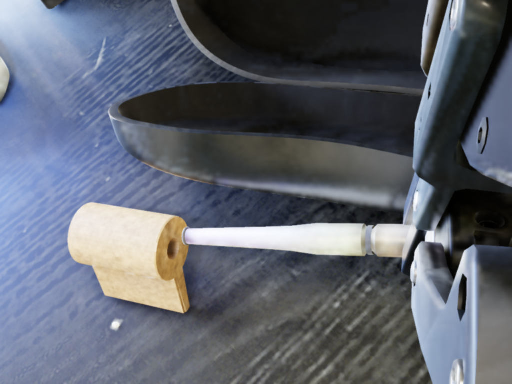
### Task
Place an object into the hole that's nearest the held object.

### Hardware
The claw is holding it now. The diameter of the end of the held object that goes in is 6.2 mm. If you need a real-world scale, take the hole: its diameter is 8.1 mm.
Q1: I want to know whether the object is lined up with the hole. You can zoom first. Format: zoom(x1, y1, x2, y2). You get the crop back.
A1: zoom(120, 150, 300, 330)
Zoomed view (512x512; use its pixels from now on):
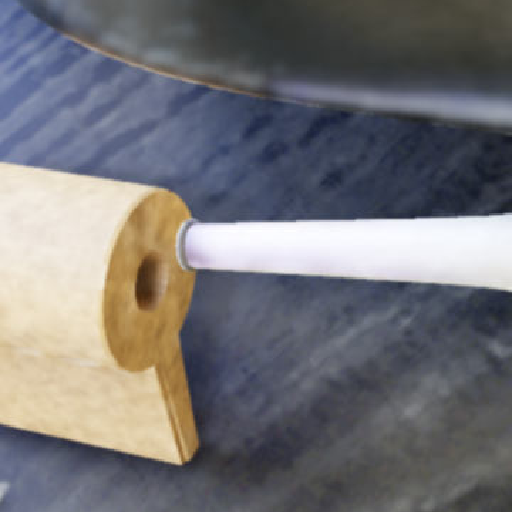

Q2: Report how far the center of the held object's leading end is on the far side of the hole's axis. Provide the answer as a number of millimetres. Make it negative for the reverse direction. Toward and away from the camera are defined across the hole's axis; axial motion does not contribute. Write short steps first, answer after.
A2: Leading end at (188, 245), hole at (152, 281)
Gap along the axis ≈ 10.0 mm
Pushed straight in, it lands at (113, 232)
Its miss has a component of 46.9 px closer to the camera
Scale that way ≈ 4.1 px/mm
Offset = 46.9 / 4.1 = 11.4 mm
Final answer: -11.4

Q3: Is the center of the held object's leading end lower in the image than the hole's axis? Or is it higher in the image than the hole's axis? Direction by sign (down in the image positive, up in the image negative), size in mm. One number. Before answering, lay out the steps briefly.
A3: Leading end at (188, 245), hole at (152, 281)
Gap along the axis ≈ 10.0 mm
Pushed straight in, it lands at (113, 232)
Its miss has a component of 41.3 px up in the image
Scale that way ≈ 8.35 px/mm
Offset = 41.3 / 8.35 = 4.9 mm
Final answer: -4.9

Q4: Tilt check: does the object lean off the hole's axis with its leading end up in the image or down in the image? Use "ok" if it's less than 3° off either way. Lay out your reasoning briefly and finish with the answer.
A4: Leading end at (188, 245)
30 mm back along its center line: (431, 251)
If it were straight, that would be at (429, 287)
The difference has a component of 36.0 px up in the image
At about 9.22 px/mm, that's 36.0 / 9.22 = 3.9 mm
Its tail end leans asin(3.9 / 30) = 7° that way, so its leading end points down in the image
Final answer: Down

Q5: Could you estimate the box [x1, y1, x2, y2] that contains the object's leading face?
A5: [175, 218, 200, 271]

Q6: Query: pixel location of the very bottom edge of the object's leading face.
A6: (186, 272)

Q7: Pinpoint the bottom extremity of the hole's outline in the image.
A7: (145, 314)

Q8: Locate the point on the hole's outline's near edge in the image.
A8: (135, 278)

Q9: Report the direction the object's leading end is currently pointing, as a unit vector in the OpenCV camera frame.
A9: [-0.93, 0.01, 0.37]
